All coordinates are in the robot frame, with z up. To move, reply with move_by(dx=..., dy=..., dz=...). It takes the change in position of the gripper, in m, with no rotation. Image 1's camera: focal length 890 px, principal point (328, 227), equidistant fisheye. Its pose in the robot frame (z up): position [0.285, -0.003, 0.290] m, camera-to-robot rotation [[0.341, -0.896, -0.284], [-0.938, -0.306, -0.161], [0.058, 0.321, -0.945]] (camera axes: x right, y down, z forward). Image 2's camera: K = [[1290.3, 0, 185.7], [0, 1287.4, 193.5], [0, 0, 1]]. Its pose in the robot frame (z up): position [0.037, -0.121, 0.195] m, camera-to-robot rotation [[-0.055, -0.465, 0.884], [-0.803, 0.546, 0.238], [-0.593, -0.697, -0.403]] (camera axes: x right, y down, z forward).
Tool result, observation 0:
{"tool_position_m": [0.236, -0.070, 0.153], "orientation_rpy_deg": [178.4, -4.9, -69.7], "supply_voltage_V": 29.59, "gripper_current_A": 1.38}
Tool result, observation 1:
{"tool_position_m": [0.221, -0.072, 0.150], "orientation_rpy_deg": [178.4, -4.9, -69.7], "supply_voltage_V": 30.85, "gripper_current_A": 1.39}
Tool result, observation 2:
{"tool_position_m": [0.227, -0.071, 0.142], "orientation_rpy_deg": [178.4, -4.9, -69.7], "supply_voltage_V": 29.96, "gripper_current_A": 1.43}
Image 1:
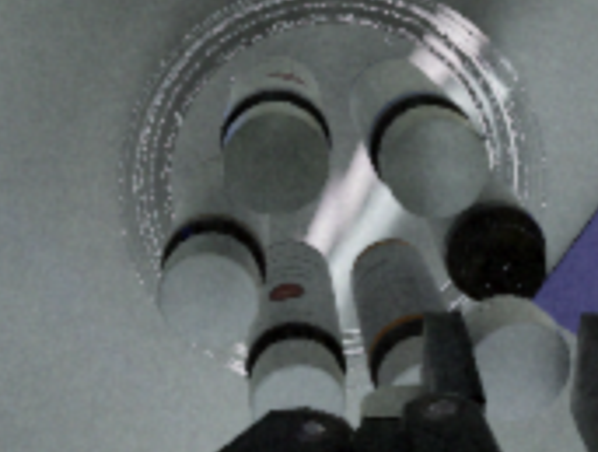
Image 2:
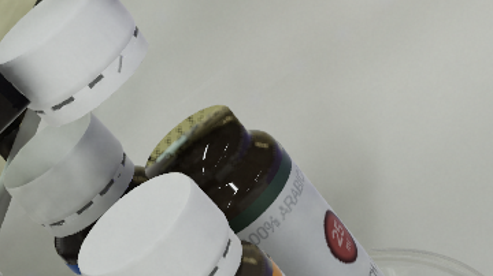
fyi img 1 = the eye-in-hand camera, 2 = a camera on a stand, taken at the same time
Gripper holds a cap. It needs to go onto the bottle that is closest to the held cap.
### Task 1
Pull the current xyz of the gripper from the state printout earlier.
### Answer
[0.227, -0.071, 0.142]
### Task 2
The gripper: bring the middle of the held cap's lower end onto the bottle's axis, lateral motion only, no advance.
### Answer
move_by(dx=0.009, dy=-0.003, dz=0.000)
